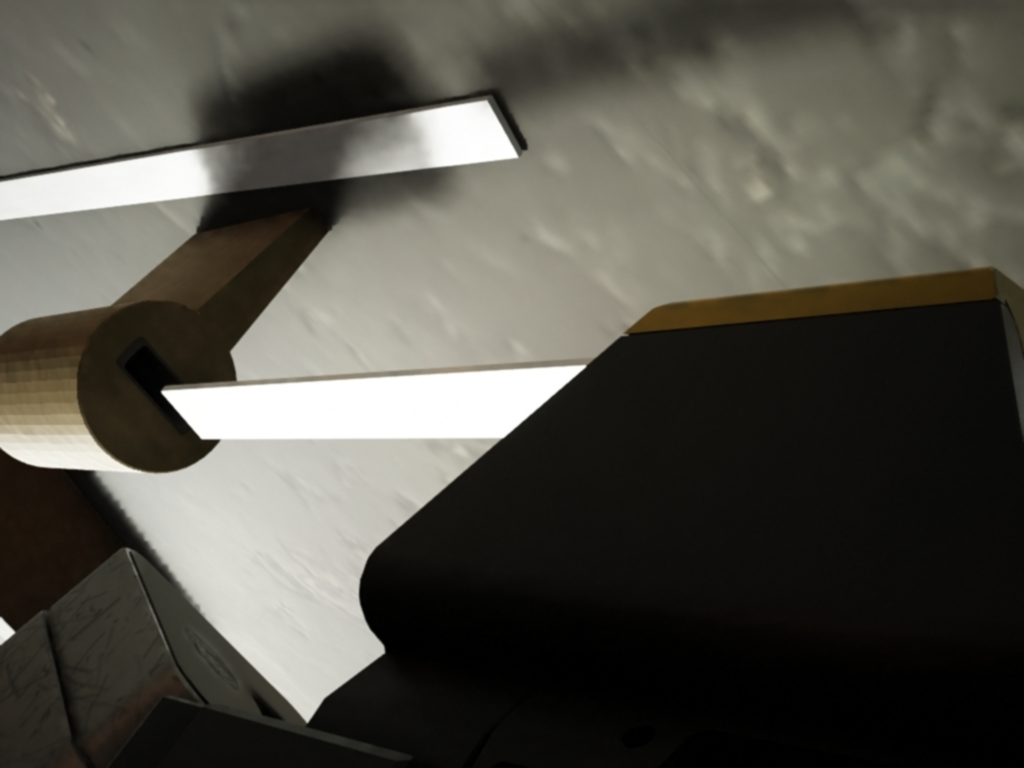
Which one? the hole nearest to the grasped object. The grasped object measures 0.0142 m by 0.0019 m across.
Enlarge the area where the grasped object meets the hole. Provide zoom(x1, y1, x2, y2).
zoom(0, 250, 280, 530)
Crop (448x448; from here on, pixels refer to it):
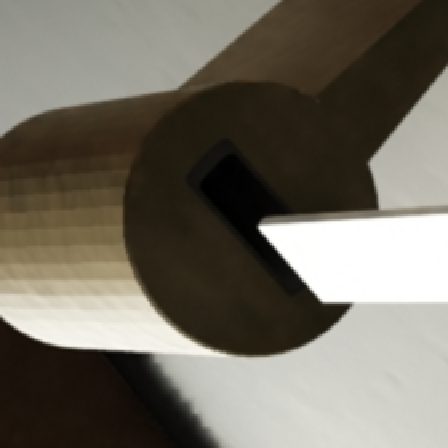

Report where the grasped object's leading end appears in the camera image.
(295, 260)

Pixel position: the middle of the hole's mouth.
(259, 218)

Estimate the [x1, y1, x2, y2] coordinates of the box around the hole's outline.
[196, 149, 319, 285]

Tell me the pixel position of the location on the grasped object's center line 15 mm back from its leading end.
(356, 258)

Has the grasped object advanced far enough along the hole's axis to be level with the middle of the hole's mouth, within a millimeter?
no

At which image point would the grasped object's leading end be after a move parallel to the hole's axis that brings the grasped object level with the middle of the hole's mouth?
(220, 261)

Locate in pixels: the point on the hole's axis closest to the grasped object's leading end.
(335, 214)

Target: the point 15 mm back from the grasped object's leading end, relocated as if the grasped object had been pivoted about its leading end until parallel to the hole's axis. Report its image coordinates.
(354, 259)

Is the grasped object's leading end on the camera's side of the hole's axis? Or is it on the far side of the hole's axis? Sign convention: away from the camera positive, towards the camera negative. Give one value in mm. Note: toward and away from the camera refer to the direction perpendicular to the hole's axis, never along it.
-6

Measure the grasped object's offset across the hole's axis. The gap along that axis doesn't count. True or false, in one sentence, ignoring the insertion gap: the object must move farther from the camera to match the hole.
True, it must move farther from the camera.

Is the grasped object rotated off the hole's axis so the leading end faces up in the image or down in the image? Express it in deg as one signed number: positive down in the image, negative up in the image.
0
